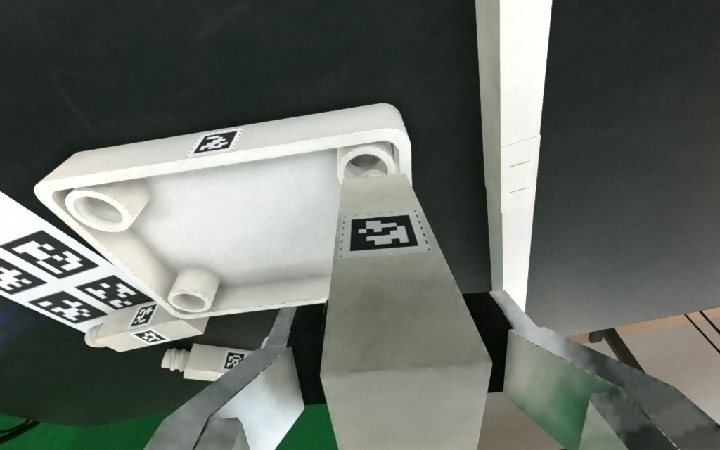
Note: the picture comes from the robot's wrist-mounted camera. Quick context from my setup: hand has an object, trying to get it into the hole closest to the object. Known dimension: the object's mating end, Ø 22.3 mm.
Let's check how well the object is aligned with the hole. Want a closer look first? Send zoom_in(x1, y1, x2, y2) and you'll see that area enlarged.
zoom_in(250, 100, 480, 330)
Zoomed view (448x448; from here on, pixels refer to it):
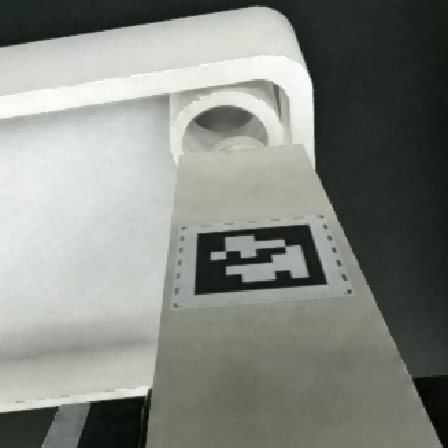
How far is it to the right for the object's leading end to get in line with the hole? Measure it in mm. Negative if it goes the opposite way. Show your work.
Leading end at (239, 168), hole at (225, 143)
Gap along the axis ≈ 2.5 mm
Pushed straight in, it lands at (238, 163)
Its miss has a component of 11.1 px to the right
Scale that way ≈ 3.46 px/mm
Offset = 11.1 / 3.46 = 3.2 mm
Answer: -3.2
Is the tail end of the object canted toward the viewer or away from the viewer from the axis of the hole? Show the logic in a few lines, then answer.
If it were straight, the object would be seen about 37° from end-on
It's seen about 21° from end-on
Its tail end leans 37 - 21 = 16° toward the viewer, so its leading end points away from the viewer
Answer: Toward
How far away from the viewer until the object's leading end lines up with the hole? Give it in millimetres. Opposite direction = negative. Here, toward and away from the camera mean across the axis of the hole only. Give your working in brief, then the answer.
Leading end at (239, 168), hole at (225, 143)
Gap along the axis ≈ 2.5 mm
Pushed straight in, it lands at (238, 163)
Its miss has a component of 21.3 px away from the viewer
Scale that way ≈ 2.85 px/mm
Offset = 21.3 / 2.85 = 7.5 mm
Answer: -7.5
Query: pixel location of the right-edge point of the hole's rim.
(267, 137)
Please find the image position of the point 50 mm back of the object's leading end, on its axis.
(251, 252)
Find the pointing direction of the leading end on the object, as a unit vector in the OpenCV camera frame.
[-0.01, -0.48, 0.88]
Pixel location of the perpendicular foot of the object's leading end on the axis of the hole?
(225, 148)
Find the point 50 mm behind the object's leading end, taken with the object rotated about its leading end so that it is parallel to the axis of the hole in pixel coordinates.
(256, 299)
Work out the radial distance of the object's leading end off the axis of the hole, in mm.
8.1 mm
